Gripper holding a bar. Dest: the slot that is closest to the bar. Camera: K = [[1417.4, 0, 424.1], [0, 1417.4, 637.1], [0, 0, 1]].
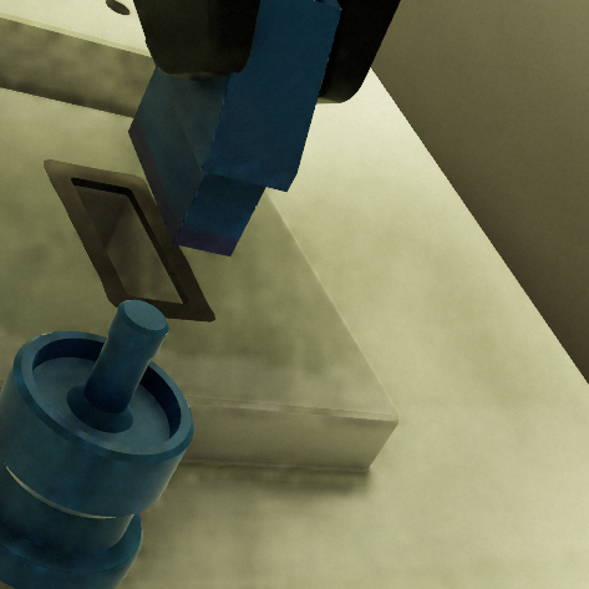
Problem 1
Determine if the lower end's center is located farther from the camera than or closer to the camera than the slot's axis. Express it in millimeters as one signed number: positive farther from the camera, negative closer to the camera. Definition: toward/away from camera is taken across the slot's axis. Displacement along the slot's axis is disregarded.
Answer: 0.8
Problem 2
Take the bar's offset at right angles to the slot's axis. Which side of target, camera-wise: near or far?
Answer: Far.
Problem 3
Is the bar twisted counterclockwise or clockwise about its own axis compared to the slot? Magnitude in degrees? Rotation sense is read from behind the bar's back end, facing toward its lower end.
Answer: Clockwise, 5 degrees
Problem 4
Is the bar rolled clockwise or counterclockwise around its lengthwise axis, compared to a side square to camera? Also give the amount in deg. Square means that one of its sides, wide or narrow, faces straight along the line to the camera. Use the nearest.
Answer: Counterclockwise, 29 degrees
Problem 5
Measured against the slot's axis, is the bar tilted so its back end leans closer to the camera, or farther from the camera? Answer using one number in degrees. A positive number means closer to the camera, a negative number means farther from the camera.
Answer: 1
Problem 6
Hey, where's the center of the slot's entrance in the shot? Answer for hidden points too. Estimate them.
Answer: [129, 239]
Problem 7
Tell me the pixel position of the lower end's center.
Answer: [178, 192]
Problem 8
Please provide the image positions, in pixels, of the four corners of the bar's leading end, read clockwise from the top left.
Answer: [127, 131], [183, 146], [231, 256], [172, 244]
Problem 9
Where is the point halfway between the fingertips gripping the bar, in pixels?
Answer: [258, 93]
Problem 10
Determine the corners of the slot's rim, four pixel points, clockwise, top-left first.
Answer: [68, 176], [130, 188], [191, 304], [127, 296]
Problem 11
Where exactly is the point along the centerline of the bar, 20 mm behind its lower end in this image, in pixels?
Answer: [258, 22]
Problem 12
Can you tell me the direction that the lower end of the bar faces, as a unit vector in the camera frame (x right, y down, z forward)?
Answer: [-0.49, 0.62, 0.62]
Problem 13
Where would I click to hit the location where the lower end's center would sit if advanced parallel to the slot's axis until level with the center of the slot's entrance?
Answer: [152, 247]
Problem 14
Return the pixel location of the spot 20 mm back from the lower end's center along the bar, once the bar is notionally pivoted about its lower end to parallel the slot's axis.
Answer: [258, 21]
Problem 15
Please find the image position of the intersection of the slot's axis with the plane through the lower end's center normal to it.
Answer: [154, 184]
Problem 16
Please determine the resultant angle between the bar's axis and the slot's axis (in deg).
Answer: 1 degree
